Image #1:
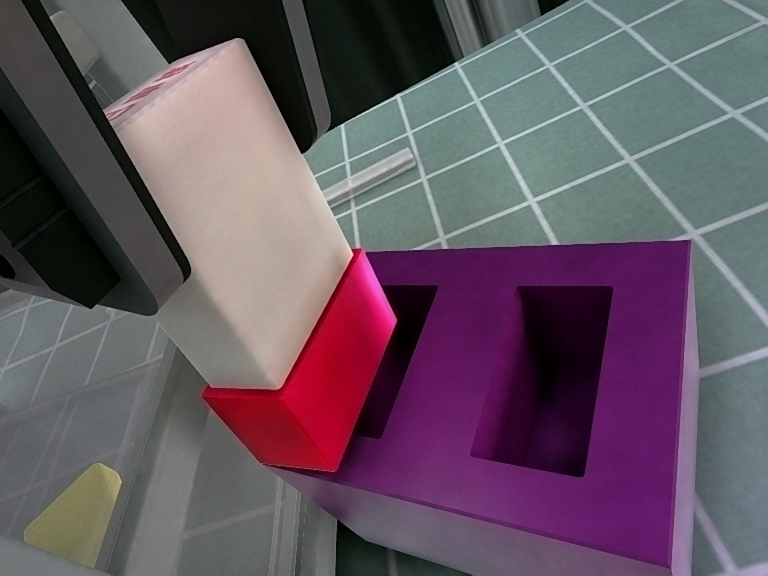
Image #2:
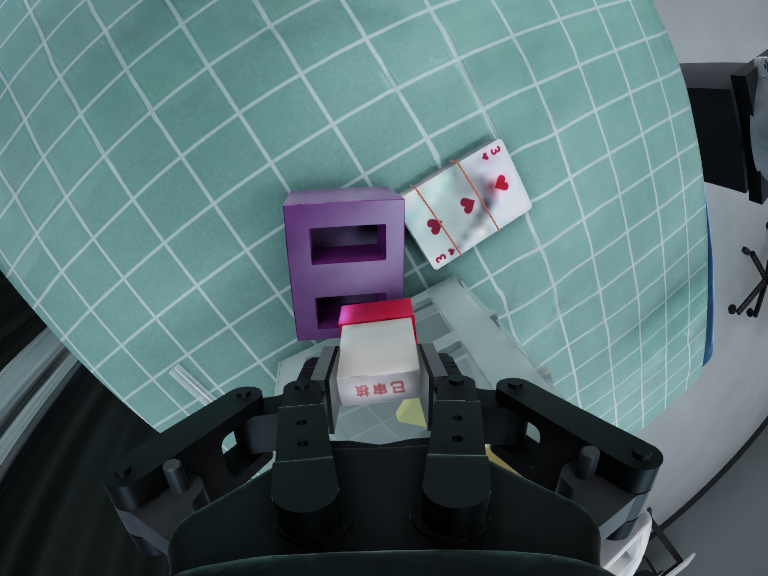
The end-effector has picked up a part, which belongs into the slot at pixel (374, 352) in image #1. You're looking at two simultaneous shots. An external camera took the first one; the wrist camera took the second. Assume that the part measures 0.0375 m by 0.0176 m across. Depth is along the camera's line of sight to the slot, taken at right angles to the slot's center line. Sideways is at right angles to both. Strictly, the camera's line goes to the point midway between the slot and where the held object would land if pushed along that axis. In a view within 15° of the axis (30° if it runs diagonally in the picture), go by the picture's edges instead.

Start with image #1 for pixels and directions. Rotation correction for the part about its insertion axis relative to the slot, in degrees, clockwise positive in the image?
+6.5
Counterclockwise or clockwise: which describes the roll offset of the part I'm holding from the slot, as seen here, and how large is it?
Counterclockwise, 6.5°.
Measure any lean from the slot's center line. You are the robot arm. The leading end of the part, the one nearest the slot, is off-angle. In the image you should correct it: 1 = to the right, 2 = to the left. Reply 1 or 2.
1
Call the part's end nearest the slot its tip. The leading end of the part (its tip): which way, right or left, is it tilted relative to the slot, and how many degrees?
Left, 7.3°
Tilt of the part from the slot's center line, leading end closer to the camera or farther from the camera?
Closer
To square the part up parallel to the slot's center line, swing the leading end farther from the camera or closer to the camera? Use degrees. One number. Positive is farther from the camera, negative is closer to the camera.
4.2
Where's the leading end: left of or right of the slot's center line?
Left
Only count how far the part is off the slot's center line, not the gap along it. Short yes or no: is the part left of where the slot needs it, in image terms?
Yes
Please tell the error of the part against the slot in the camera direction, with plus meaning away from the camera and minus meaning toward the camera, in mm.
-7.6 mm
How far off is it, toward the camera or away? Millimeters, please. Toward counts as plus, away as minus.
+7.6 mm
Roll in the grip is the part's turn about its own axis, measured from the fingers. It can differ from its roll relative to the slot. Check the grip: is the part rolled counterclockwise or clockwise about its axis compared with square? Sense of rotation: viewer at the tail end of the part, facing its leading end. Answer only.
Counterclockwise
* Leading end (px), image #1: [334, 386]
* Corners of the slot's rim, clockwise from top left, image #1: [370, 285], [439, 285], [380, 439], [304, 425]
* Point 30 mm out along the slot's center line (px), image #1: [307, 266]
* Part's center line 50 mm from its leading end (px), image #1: [200, 179]
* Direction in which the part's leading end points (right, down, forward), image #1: [0.35, 0.74, 0.58]
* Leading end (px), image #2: [377, 315]
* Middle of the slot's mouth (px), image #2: [351, 311]
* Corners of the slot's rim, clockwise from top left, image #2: [314, 297], [386, 292], [386, 323], [317, 329]
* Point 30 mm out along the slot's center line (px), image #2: [357, 338]
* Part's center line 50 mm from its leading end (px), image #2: [379, 368]
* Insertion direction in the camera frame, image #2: [-0.17, -0.39, 0.91]
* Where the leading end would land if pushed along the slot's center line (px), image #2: [375, 309]
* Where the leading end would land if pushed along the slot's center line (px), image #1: [351, 405]
